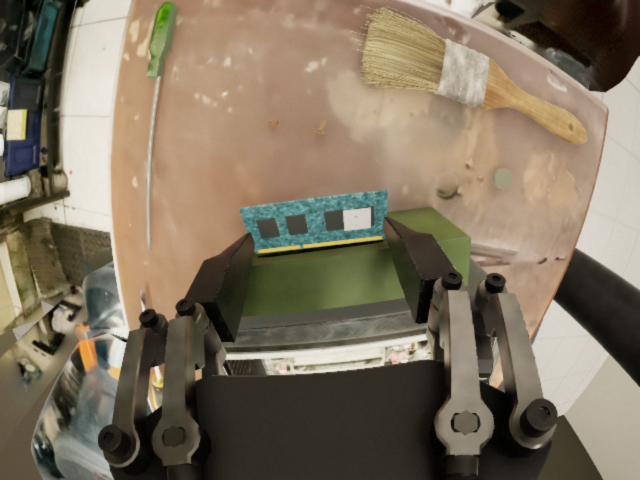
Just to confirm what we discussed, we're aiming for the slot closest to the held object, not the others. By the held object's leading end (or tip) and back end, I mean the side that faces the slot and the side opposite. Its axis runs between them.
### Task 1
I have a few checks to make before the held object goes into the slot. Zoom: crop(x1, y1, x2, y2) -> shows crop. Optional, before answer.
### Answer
crop(180, 40, 460, 320)
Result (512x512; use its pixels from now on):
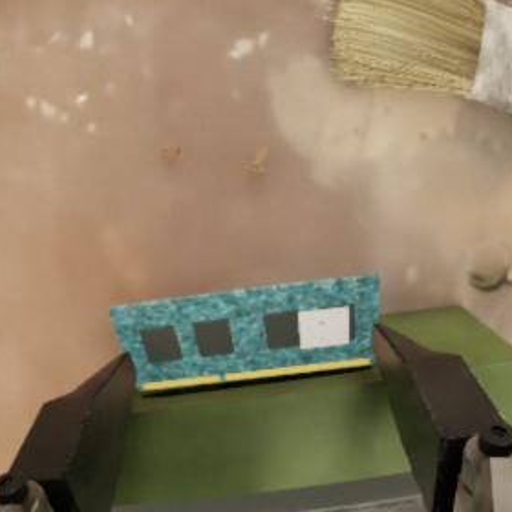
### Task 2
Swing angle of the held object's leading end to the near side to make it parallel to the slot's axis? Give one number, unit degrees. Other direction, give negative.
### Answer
23
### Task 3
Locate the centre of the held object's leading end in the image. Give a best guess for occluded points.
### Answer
(255, 376)
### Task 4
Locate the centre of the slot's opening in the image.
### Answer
(259, 381)
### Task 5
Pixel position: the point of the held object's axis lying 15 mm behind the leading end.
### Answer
(249, 336)
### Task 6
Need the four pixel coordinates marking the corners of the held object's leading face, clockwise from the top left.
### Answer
(139, 388), (374, 361), (375, 364), (138, 391)
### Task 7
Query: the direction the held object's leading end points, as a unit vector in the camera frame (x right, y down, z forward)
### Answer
[0.12, 0.71, 0.69]
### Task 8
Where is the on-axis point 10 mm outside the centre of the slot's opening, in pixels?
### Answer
(254, 348)
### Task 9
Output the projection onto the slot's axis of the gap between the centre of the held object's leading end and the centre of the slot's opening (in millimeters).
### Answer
1.7
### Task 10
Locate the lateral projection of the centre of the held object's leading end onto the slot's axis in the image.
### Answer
(258, 376)
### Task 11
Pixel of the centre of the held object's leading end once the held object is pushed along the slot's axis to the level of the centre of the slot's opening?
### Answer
(256, 382)
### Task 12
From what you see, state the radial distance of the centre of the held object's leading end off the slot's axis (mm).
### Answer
0.9
